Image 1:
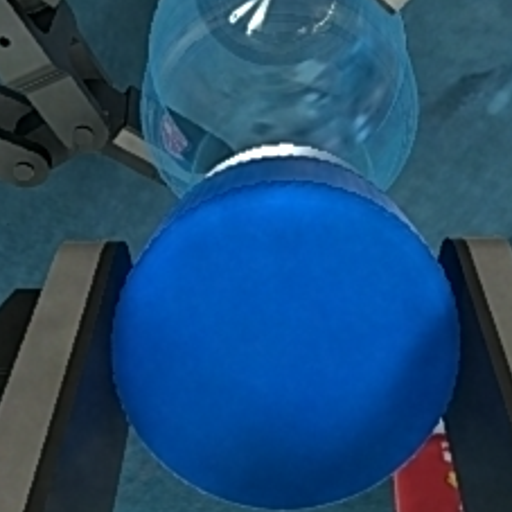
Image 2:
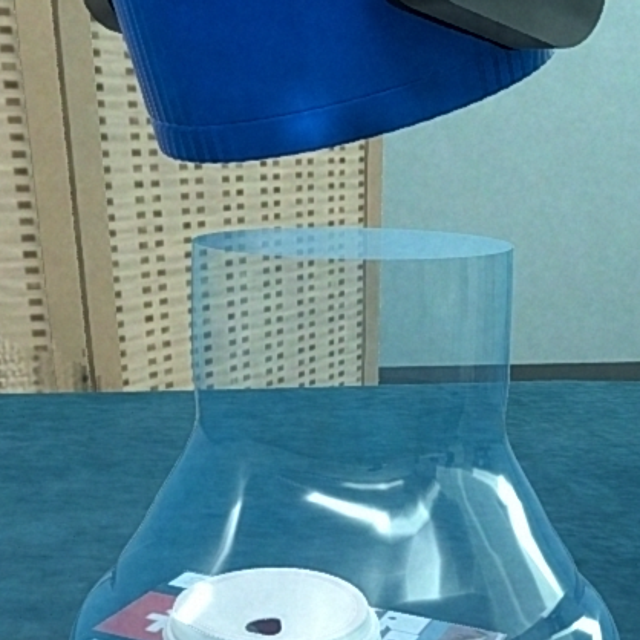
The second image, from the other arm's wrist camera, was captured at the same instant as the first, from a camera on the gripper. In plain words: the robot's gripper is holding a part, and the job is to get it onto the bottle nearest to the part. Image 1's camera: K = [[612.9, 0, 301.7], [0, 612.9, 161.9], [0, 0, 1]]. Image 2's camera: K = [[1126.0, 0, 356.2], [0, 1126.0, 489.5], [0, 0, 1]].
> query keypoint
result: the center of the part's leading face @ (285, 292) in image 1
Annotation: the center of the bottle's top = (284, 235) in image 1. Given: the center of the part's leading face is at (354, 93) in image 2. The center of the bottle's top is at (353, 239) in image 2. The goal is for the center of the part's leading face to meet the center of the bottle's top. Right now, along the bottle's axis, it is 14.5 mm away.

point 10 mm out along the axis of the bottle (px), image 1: (285, 273)
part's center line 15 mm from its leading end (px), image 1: (287, 338)
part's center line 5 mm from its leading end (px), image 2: (342, 42)
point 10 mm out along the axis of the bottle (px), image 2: (354, 140)
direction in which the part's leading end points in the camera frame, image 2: [0.24, 0.83, 0.50]
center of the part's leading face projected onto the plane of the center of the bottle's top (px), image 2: (352, 239)
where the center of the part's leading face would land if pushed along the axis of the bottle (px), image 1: (283, 234)

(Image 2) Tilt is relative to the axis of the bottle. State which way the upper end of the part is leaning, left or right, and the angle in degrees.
Left, 14 degrees

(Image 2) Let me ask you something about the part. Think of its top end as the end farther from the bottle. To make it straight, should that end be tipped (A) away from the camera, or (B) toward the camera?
A

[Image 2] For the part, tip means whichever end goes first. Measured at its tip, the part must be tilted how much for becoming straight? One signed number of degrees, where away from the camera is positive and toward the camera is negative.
-12°

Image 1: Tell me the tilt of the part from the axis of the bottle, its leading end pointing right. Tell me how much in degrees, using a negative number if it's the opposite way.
-1
